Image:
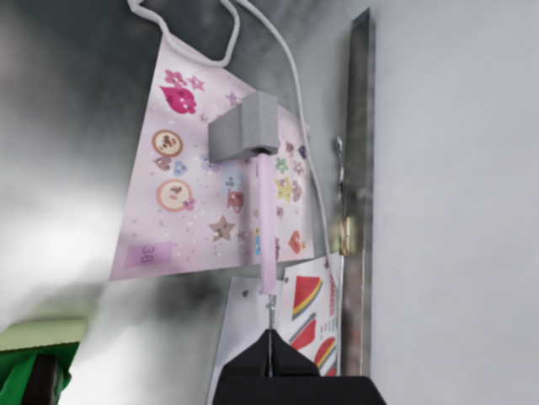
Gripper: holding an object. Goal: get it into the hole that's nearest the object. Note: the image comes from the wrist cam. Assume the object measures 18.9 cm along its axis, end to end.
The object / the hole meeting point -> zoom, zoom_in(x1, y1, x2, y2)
zoom_in(200, 120, 300, 220)
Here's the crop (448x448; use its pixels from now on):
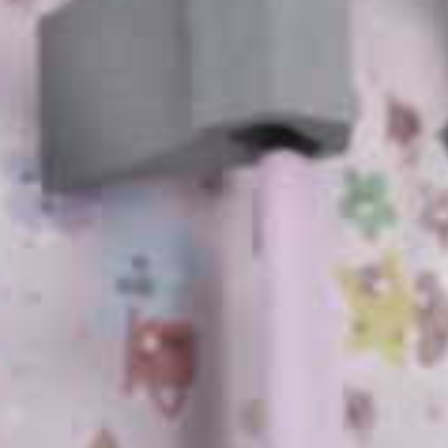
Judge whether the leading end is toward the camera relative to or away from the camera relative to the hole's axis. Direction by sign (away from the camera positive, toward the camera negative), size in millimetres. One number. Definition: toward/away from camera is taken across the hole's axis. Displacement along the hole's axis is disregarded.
2.9
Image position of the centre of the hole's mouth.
(276, 142)
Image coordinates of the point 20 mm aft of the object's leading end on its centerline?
(294, 266)
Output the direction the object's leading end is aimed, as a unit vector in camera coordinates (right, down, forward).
[-0.03, -1.00, 0.03]
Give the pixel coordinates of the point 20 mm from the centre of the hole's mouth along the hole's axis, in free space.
(280, 254)
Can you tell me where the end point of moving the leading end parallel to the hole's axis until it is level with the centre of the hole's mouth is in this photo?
(291, 147)
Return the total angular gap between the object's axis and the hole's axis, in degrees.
1
